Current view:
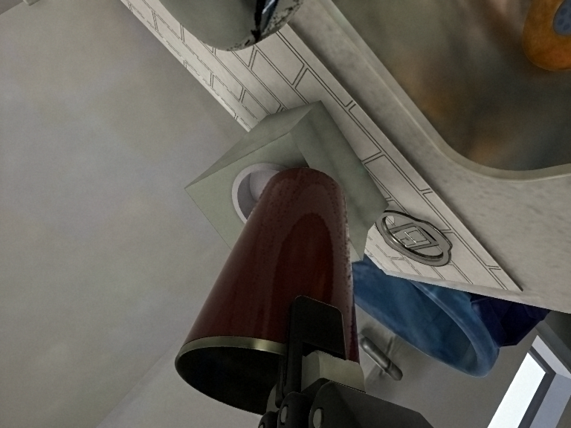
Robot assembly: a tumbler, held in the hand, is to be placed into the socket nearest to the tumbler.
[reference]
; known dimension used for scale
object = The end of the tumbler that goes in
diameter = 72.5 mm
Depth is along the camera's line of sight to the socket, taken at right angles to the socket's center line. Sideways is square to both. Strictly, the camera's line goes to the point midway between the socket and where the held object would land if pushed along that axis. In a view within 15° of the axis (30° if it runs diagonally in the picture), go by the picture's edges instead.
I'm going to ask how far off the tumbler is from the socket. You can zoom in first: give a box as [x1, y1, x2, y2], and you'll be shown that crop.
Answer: [80, 70, 420, 410]
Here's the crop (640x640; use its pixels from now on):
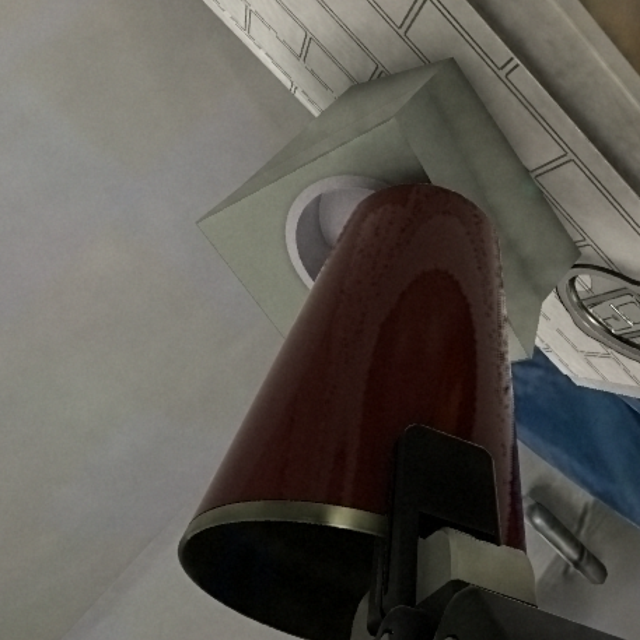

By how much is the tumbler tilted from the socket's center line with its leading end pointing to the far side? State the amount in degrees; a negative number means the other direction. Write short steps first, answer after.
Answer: Leading end at [420, 248]
50 mm back along its center line: [403, 331]
If it were straight, that would be at [382, 317]
The difference has a component of 1.6 px to the far side
At about 1.94 px/mm, that's 1.6 / 1.94 = 0.8 mm
Its rear end leans asin(0.8 / 50) = 1° that way, so its leading end points to the near side
=> -1

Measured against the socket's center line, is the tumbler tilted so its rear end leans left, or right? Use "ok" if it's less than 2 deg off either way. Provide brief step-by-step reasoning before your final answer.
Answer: Leading end at [420, 248]
50 mm back along its center line: [403, 331]
If it were straight, that would be at [382, 317]
The difference has a component of 25.8 px right
At about 2.69 px/mm, that's 25.8 / 2.69 = 9.6 mm
Its rear end leans asin(9.6 / 50) = 11° that way, so its leading end points left
=> Right

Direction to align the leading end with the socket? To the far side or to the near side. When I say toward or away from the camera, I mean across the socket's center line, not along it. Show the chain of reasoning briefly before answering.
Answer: Leading end at [420, 248], socket at [363, 256]
Gap along the axis ≈ 7.7 mm
Pushed straight in, it lands at [425, 239]
Its miss has a component of 46.6 px to the near side
Scale that way ≈ 1.7 px/mm
Offset = 46.6 / 1.7 = 27.4 mm
=> Far side
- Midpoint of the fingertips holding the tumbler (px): [437, 451]
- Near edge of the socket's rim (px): [396, 201]
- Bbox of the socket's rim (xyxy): [296, 187, 437, 316]
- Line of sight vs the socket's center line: 40 deg
